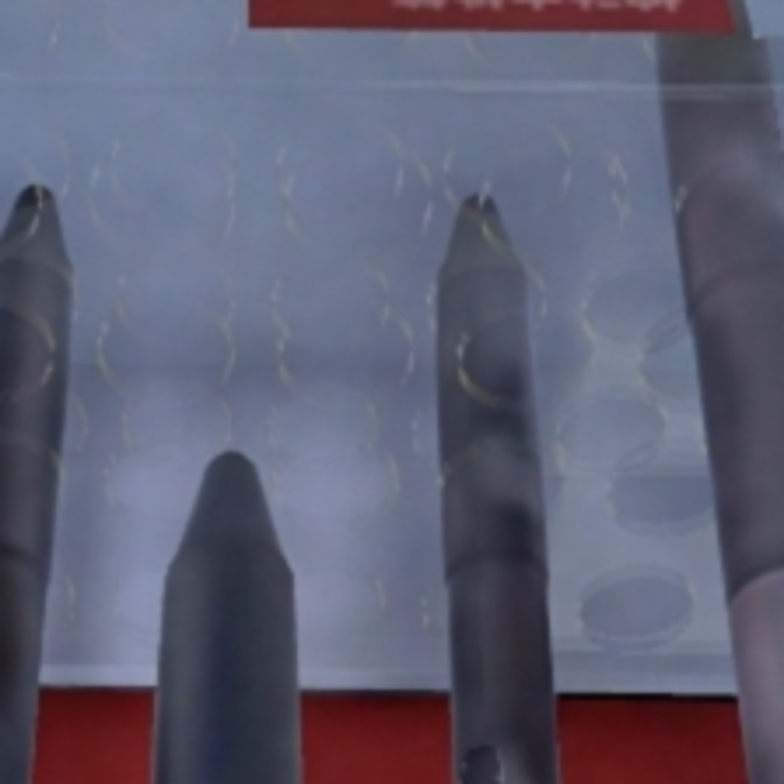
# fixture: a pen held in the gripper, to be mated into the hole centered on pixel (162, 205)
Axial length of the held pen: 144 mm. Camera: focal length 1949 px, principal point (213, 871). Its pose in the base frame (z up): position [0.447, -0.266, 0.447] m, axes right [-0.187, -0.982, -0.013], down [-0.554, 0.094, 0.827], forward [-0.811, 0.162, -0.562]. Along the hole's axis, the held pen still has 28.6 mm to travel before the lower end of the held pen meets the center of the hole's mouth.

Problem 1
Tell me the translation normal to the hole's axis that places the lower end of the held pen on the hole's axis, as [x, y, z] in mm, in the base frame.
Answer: [4.2, 5.6, 0.0]

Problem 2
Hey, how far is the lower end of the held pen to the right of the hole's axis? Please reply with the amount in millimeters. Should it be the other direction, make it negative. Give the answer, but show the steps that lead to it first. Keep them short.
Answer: Leading end at (231, 461), hole at (162, 205)
Gap along the axis ≈ 28.6 mm
Pushed straight in, it lands at (233, 234)
Its miss has a component of 72.0 px right
Scale that way ≈ 11.26 px/mm
Offset = 72.0 / 11.26 = 6.4 mm
Answer: 6.4

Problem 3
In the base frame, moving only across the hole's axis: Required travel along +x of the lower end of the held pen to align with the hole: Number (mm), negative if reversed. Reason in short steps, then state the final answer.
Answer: Move right ≈ -6.4 mm, along [-0.22, -0.98, 0.00]
Move to the far side ≈ -2.9 mm, along [-0.98, 0.22, 0.00]
x: -6.4 × -0.22 + -2.9 × -0.98 = 4.2 mm
Answer: 4.2

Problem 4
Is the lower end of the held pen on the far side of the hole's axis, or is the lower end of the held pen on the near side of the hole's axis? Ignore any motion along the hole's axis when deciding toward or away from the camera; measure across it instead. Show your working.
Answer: Leading end at (231, 461), hole at (162, 205)
Gap along the axis ≈ 28.6 mm
Pushed straight in, it lands at (233, 234)
Its miss has a component of 27.0 px to the far side
Scale that way ≈ 9.44 px/mm
Offset = 27.0 / 9.44 = 2.9 mm
Answer: far side

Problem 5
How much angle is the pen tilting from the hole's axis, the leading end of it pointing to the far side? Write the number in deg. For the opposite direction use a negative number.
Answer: 0

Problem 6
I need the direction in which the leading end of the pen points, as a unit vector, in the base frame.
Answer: [0.00, 0.00, -1.00]

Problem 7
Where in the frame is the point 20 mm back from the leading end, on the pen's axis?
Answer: (228, 648)

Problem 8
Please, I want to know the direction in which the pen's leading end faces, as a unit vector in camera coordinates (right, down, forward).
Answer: [0.02, -0.83, 0.56]

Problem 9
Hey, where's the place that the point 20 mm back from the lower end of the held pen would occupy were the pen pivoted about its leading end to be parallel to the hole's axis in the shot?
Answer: (229, 648)
